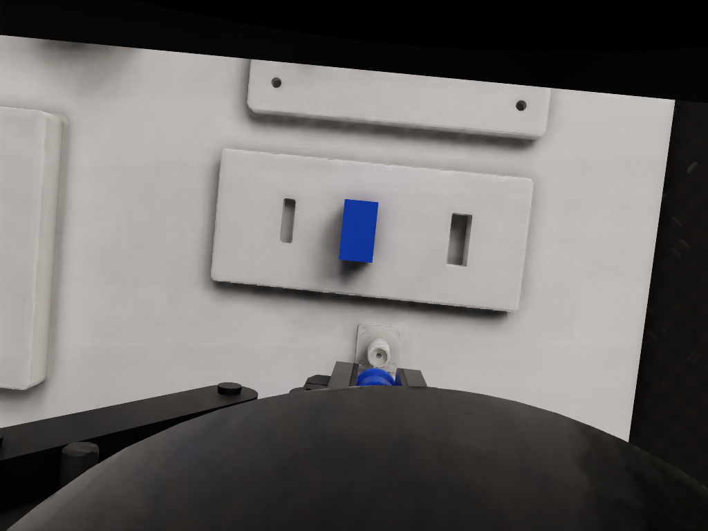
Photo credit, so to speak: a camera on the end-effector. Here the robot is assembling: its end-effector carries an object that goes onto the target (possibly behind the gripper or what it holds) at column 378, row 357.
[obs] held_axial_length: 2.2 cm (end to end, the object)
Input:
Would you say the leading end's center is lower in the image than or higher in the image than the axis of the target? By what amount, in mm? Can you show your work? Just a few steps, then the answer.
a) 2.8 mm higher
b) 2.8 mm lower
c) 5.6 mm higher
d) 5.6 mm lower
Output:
Leading end at (374, 389), target at (378, 357)
Gap along the axis ≈ 32.7 mm
Pushed straight on, it lands at (374, 364)
Its miss has a component of 7.7 px toward the bottom of the picture
Scale that way ≈ 2.72 px/mm
Offset = 7.7 / 2.72 = 2.8 mm
Final answer: b
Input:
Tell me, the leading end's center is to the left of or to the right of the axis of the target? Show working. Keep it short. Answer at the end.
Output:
Leading end at (374, 389), target at (378, 357)
Gap along the axis ≈ 32.7 mm
Pushed straight on, it lands at (374, 364)
Its miss has a component of 4.1 px to the left
Scale that way ≈ 2.75 px/mm
Offset = 4.1 / 2.75 = 1.5 mm
Final answer: left
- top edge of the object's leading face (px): (374, 367)
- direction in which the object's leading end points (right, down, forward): [0.03, -0.06, 1.00]
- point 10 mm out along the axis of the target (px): (379, 363)
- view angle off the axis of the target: 13°
